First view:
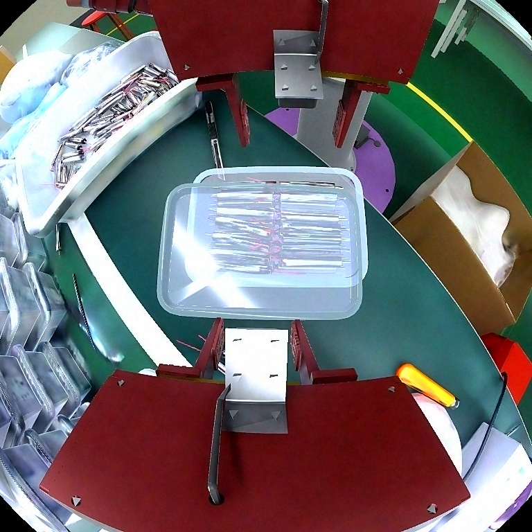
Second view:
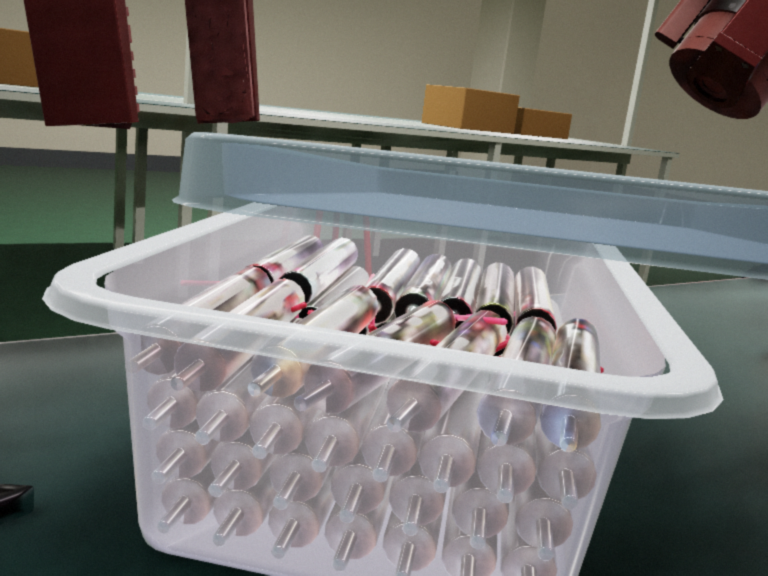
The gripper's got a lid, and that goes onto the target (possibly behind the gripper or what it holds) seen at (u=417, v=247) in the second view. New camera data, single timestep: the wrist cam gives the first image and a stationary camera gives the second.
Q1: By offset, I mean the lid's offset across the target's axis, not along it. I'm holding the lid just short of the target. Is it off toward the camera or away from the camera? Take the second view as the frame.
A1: It's off toward the camera.
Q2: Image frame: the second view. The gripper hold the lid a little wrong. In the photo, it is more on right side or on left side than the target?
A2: Right side
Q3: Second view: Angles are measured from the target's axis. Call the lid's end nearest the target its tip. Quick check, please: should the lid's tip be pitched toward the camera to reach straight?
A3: No
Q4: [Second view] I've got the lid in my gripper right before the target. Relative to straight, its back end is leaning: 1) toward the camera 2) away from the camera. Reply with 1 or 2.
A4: 2
